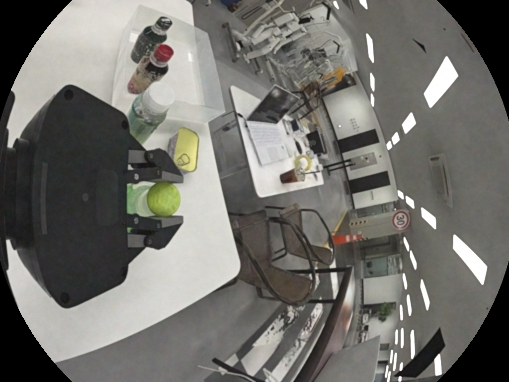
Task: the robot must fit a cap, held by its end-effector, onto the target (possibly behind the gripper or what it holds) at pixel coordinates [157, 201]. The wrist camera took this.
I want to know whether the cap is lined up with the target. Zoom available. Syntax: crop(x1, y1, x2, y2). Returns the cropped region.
crop(110, 160, 210, 260)
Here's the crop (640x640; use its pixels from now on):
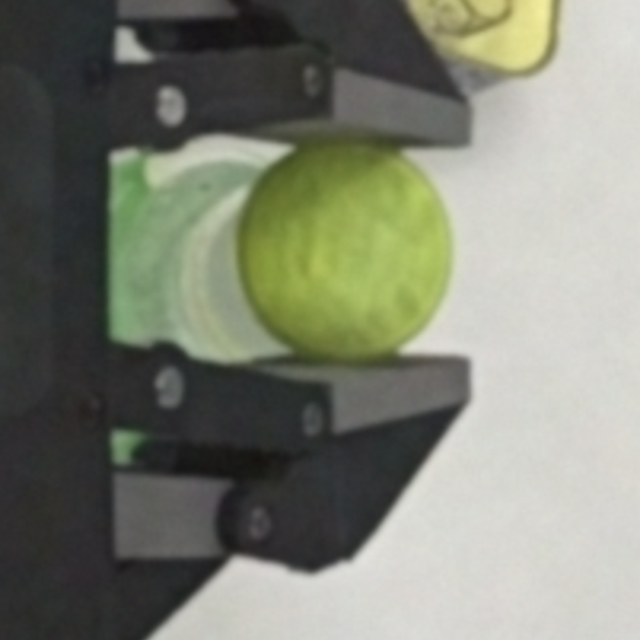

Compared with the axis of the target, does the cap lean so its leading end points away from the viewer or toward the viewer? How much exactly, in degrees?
away, 20 degrees

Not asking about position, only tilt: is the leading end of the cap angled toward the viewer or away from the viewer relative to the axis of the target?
away

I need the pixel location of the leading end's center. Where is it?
(337, 251)

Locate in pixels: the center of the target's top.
(307, 267)

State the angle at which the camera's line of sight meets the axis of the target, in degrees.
25 degrees

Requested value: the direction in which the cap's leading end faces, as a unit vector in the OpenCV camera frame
[-0.59, 0.06, 0.81]

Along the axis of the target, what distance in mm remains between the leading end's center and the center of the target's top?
12 mm

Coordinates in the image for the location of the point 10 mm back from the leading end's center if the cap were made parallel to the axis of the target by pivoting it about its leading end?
(367, 237)

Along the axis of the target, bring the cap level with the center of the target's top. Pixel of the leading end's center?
(305, 265)

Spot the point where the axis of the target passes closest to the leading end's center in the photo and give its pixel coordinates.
(339, 253)
